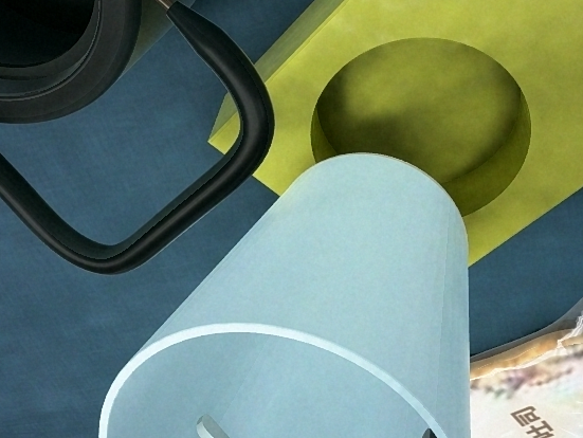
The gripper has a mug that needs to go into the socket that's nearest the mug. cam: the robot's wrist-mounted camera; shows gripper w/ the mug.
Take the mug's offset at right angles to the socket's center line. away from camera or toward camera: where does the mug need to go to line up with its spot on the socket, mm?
toward camera, 32 mm
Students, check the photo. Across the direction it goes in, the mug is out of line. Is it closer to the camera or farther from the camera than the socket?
Farther
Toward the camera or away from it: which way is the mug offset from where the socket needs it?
Away
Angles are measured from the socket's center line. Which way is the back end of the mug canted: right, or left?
It's canted left.
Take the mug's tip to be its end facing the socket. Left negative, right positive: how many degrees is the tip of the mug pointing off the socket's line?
9°
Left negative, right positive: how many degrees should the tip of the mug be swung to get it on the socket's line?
-9°
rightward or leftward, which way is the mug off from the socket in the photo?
leftward
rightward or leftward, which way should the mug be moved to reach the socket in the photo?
rightward
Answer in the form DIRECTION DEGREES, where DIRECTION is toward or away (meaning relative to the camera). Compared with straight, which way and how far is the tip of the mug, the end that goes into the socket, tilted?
away 12
